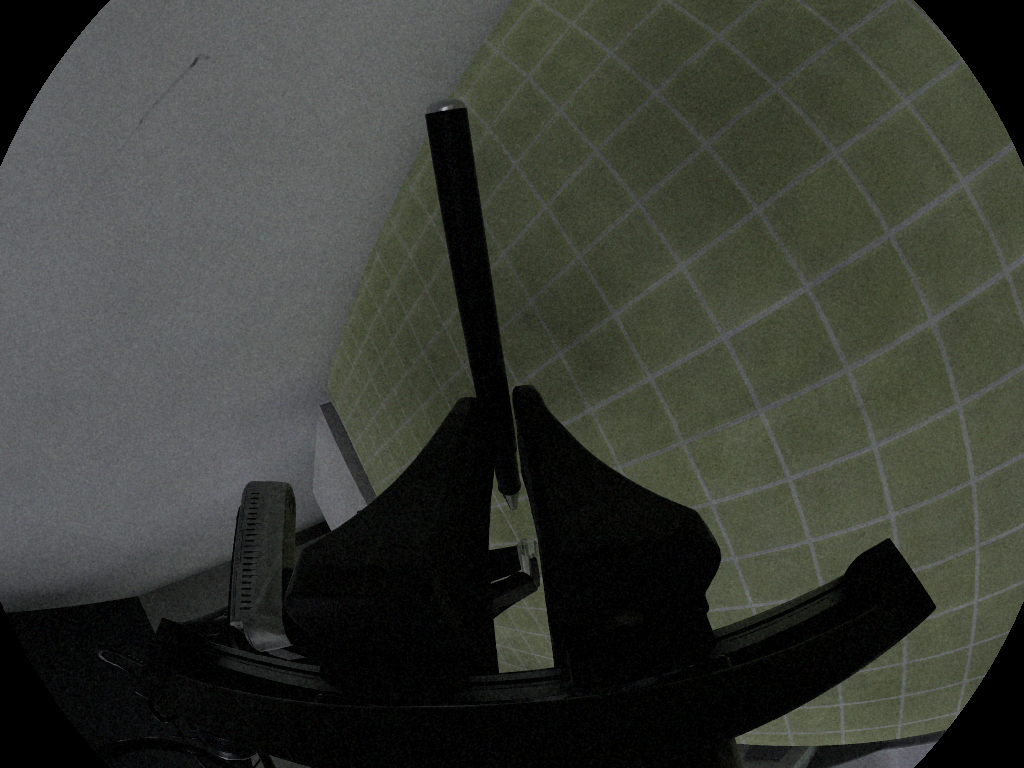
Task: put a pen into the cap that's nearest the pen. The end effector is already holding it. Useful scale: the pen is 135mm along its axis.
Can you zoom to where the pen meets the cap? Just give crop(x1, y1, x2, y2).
crop(430, 480, 570, 620)
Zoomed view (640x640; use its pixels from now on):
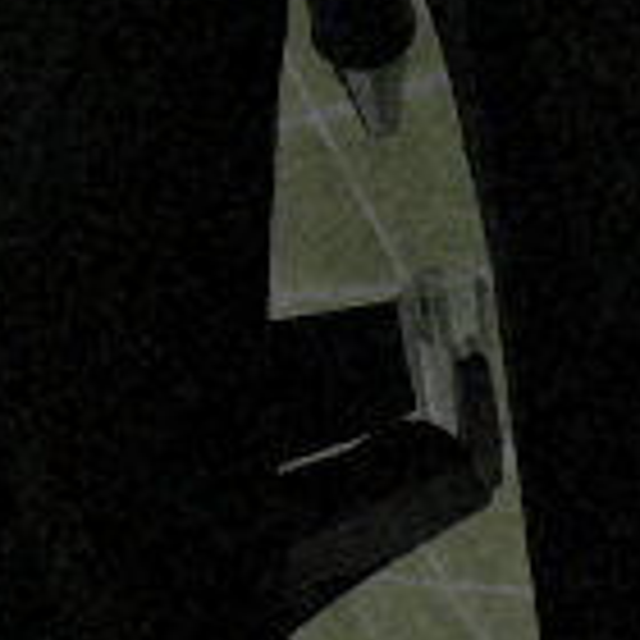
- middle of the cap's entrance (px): [444, 304]
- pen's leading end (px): [382, 124]
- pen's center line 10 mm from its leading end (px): [370, 63]
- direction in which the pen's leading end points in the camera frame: [0.10, 0.75, 0.66]
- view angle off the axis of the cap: 25°
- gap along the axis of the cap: 37.6 mm
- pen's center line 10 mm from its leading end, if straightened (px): [371, 62]
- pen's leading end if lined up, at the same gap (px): [419, 125]
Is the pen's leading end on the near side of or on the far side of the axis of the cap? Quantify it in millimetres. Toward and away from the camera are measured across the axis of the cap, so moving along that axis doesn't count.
0.7 mm to the far side
